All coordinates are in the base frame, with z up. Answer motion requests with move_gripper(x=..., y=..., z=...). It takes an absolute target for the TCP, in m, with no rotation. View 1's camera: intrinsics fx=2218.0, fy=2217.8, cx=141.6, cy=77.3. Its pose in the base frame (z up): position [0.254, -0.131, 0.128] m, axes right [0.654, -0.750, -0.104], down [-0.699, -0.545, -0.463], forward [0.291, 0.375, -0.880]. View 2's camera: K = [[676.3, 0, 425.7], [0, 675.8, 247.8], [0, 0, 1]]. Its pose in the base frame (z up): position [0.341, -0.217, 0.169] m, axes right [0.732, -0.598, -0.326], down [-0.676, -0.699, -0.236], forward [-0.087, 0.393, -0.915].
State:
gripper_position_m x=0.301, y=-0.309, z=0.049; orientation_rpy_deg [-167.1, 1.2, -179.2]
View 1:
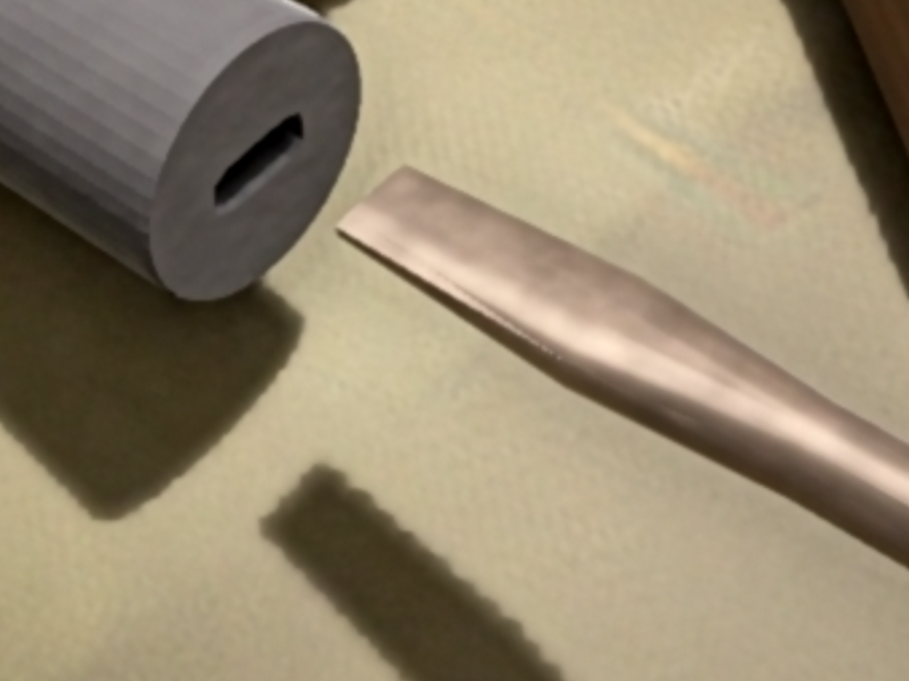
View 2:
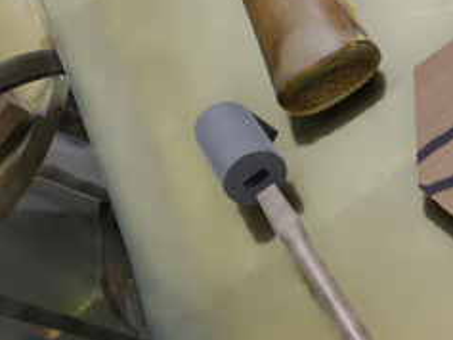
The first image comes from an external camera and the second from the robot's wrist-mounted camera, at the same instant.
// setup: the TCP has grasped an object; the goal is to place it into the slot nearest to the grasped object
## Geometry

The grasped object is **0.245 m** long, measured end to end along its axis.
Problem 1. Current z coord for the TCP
0.049

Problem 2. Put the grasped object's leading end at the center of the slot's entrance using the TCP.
move_gripper(x=0.300, y=-0.300, z=0.045)
